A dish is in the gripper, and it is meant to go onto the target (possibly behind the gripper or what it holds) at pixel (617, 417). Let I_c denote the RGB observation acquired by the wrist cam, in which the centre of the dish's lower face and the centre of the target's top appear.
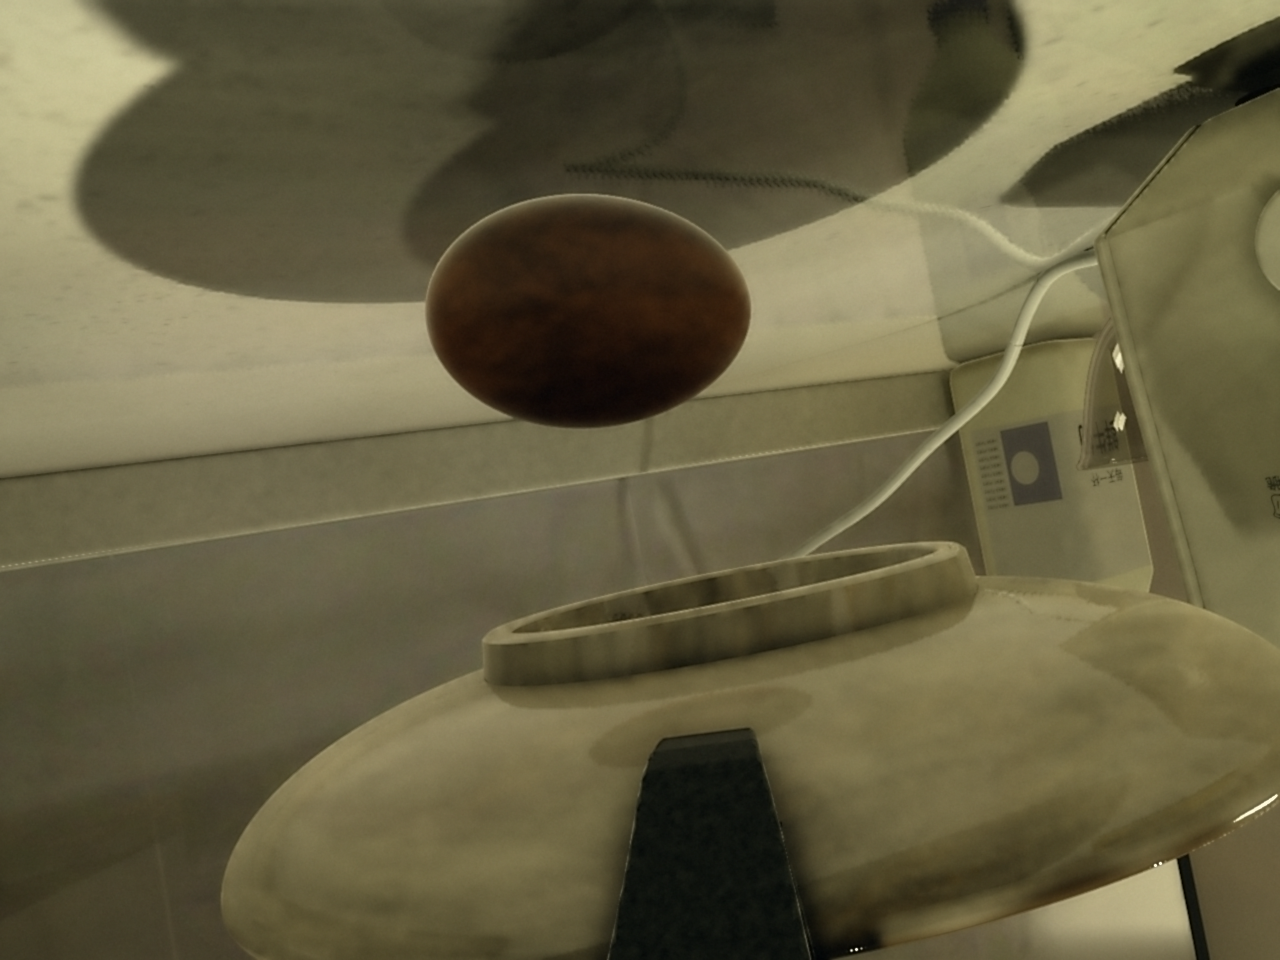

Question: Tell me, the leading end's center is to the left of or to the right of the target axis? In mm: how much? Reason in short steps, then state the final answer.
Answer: Leading end at (722, 583), target at (617, 417)
Gap along the axis ≈ 33.2 mm
Pushed straight on, it lands at (689, 403)
Its miss has a component of 72.8 px to the right
Scale that way ≈ 5.48 px/mm
Offset = 72.8 / 5.48 = 13.3 mm
=> right, 13.3 mm
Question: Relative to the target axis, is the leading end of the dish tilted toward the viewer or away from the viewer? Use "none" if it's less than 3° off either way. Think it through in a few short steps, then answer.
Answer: Leading end at (722, 583)
20 mm back along its center line: (744, 693)
If it were straight, that would be at (742, 693)
The difference has a component of 0.1 px away from the viewer
At about 0.93 px/mm, that's 0.1 / 0.93 = 0.1 mm
Its rear end leans asin(0.1 / 20) = 0° that way
=> none
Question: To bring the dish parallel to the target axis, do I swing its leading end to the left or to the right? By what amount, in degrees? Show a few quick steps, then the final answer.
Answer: Leading end at (722, 583)
20 mm back along its center line: (744, 693)
If it were straight, that would be at (742, 693)
The difference has a component of 1.8 px to the right
At about 5.56 px/mm, that's 1.8 / 5.56 = 0.3 mm
Its rear end leans asin(0.3 / 20) = 1° that way, so its leading end points to the left
=> right, 1°
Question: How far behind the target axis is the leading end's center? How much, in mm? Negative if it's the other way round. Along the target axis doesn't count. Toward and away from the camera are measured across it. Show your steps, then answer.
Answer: Leading end at (722, 583), target at (617, 417)
Gap along the axis ≈ 33.2 mm
Pushed straight on, it lands at (689, 403)
Its miss has a component of 0.4 px toward the viewer
Scale that way ≈ 0.56 px/mm
Offset = 0.4 / 0.56 = 0.7 mm
=> -0.7
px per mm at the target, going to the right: 5.5
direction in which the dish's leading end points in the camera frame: [-0.19, -0.98, 0.04]
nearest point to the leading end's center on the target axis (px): (650, 596)
